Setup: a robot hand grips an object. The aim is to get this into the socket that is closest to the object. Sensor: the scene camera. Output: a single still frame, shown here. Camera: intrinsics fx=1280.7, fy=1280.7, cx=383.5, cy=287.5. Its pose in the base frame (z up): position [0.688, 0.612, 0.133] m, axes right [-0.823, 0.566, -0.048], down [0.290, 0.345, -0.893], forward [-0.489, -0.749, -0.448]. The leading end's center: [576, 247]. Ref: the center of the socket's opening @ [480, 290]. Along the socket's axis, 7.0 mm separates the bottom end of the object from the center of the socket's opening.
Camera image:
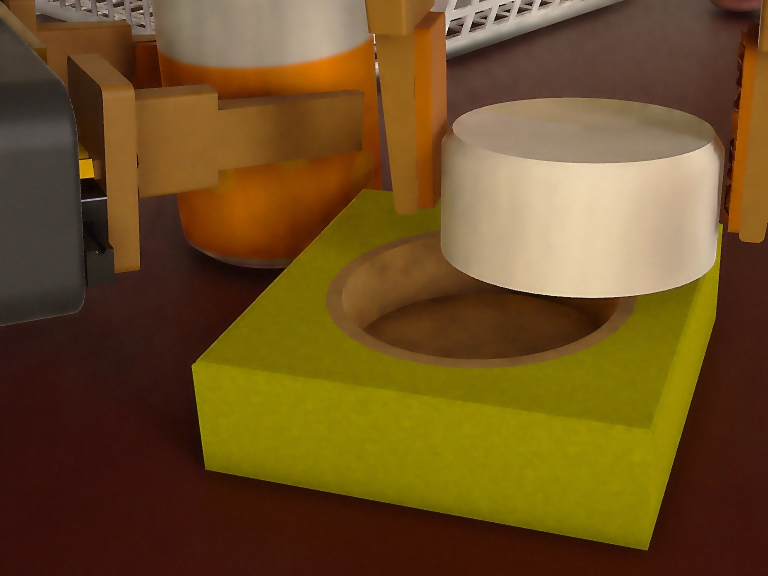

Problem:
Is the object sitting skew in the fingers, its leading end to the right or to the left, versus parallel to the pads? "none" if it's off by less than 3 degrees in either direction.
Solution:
none
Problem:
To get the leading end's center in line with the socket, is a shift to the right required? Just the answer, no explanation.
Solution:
No
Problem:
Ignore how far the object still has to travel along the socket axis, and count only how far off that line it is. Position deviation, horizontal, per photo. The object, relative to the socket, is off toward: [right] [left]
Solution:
Right
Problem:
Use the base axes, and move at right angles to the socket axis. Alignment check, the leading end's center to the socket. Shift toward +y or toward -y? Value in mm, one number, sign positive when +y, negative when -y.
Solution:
-8.5
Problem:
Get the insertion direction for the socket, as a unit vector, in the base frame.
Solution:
[0.00, 0.00, -1.00]
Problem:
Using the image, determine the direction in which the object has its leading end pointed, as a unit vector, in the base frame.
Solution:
[0.08, 0.05, -1.00]
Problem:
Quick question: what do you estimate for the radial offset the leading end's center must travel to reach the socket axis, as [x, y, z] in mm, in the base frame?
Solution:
[16.6, -8.5, 0.0]
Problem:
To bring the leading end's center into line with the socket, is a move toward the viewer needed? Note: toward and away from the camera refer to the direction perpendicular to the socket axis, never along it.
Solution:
Yes
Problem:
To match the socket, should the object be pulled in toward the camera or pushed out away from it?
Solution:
Pulled in
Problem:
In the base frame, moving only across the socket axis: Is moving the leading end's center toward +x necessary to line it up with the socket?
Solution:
Yes
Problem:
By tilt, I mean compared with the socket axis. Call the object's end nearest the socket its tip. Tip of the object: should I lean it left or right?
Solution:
Right.
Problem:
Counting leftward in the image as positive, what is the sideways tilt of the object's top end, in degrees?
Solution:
-2°
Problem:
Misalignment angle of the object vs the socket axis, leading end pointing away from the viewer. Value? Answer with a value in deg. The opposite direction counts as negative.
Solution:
-5
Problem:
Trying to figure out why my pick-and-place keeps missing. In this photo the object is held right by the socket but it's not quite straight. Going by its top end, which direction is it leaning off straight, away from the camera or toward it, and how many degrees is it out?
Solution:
Away from the camera, 5°
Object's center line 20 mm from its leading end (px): [581, 144]
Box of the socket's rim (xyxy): [342, 233, 620, 359]
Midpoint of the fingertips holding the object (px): [577, 208]
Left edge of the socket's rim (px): [342, 289]
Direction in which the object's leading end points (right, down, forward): [0.01, 0.93, 0.37]
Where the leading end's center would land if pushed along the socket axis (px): [575, 280]
